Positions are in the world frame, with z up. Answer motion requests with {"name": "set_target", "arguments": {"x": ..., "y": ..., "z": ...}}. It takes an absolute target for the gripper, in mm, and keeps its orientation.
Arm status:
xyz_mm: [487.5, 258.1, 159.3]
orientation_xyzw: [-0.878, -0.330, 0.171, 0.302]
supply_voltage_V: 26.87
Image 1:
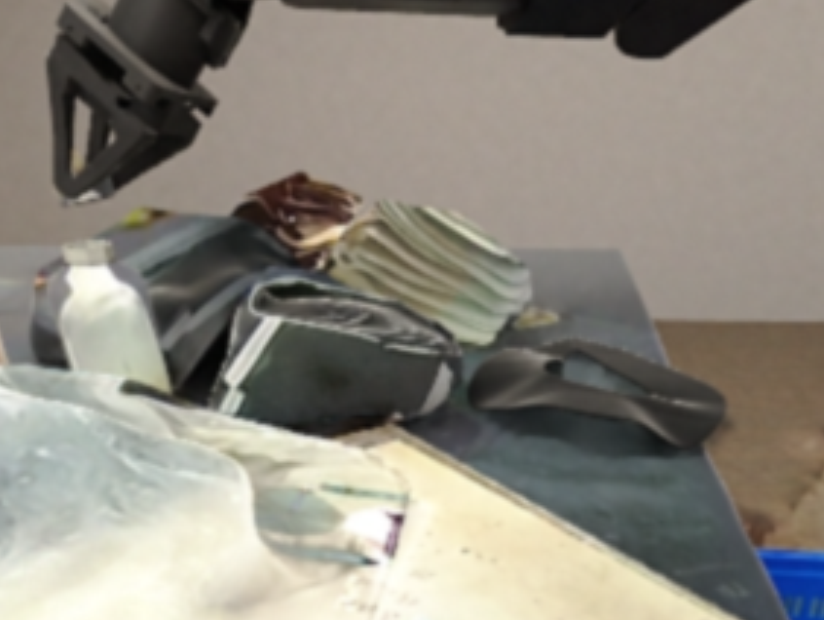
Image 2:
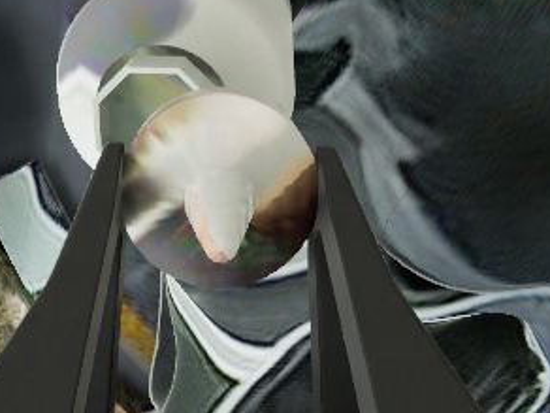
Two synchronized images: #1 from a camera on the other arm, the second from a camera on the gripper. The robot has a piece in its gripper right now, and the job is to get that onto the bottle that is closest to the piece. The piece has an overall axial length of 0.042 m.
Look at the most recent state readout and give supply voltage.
26.87 V
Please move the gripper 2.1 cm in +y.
{"name": "set_target", "arguments": {"x": 487.5, "y": 279.1, "z": 159.3}}
